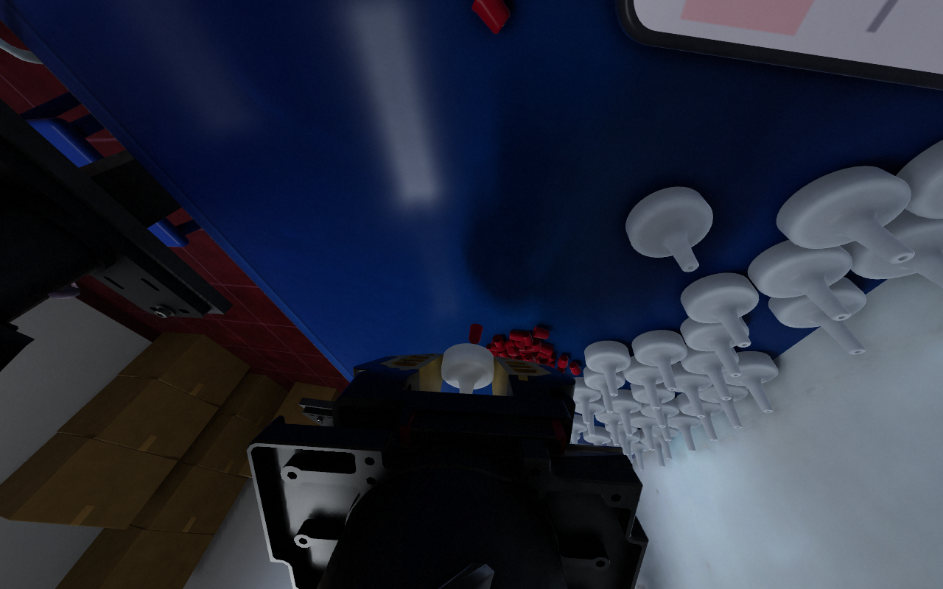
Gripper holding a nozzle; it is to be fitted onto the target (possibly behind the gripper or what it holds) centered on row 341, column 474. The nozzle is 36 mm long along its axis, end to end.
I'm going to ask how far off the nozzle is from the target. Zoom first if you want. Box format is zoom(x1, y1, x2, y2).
zoom(420, 330, 520, 430)
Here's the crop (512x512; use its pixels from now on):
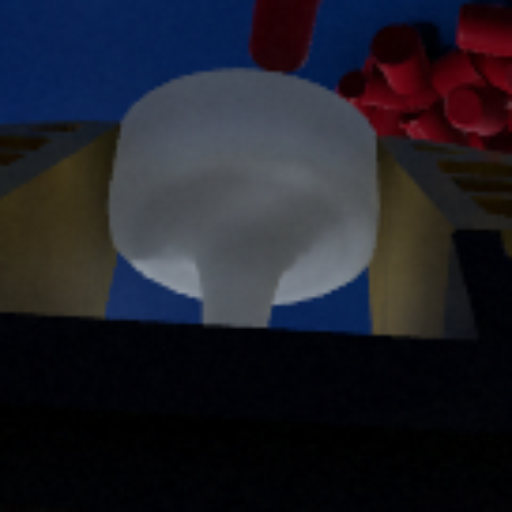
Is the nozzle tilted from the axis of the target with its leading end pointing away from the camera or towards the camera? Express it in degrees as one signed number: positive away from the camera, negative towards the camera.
8
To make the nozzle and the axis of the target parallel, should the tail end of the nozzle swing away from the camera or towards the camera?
away
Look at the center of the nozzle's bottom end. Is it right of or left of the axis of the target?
left
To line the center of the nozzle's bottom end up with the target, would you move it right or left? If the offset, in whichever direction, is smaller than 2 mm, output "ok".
ok
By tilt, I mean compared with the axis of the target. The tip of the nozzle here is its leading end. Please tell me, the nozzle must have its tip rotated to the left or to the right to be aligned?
To the right.
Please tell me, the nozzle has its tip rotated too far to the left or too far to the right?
Too far to the left.
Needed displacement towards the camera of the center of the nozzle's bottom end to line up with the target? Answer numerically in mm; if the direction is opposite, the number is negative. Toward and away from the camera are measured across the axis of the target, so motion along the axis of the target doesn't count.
9.6
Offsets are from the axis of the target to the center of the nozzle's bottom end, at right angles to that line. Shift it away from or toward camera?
Toward
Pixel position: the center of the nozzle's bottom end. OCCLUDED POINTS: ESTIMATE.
[248, 154]
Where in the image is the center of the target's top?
[276, 60]
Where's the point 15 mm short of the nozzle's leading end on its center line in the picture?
[240, 265]
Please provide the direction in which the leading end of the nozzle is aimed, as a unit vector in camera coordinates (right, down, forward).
[0.06, -0.65, 0.76]
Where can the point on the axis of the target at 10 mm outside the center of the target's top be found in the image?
[263, 134]
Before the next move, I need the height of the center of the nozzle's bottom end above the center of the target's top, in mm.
7.7
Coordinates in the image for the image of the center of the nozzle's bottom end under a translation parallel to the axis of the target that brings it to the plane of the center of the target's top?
[258, 99]
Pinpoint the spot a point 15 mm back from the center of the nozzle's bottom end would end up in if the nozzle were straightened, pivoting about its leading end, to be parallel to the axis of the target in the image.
[227, 272]
